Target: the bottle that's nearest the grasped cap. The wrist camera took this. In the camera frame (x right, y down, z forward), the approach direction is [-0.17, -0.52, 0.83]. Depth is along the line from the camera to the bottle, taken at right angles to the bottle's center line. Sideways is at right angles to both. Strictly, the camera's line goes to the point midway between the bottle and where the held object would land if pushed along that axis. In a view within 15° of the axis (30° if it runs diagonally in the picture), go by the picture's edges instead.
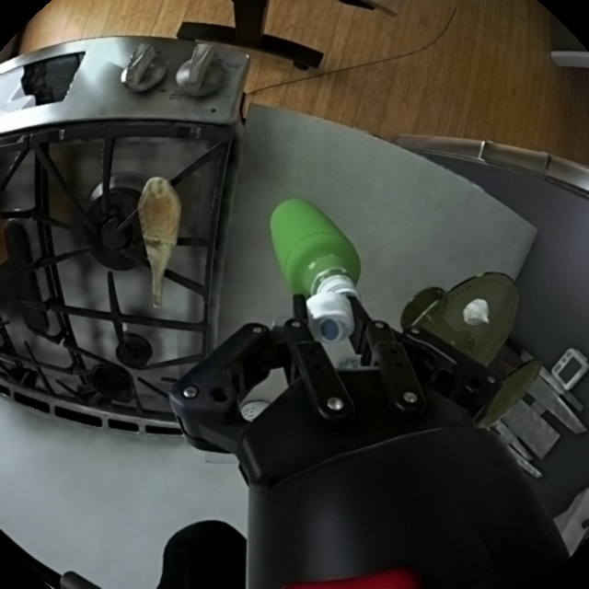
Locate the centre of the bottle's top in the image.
x=344, y=307
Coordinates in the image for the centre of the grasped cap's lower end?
x=326, y=309
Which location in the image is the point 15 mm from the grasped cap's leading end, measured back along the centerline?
x=329, y=327
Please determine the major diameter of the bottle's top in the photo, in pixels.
38 px
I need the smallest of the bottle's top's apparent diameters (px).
29 px
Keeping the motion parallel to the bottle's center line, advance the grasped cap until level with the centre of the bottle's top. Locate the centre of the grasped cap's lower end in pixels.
x=324, y=303
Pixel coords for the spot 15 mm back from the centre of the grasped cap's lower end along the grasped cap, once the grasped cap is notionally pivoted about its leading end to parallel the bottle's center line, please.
x=333, y=323
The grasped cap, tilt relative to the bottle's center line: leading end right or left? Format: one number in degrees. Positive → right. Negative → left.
13
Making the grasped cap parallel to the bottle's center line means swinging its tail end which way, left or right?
Right
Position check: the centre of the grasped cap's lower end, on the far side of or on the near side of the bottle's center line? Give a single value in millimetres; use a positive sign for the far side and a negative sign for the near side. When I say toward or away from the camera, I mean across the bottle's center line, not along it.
-11.3
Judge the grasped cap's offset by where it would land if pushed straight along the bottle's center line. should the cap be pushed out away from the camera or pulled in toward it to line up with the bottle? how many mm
pushed out away from the camera, 11.3 mm
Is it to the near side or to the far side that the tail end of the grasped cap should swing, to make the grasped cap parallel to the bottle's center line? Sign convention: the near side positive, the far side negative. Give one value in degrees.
7
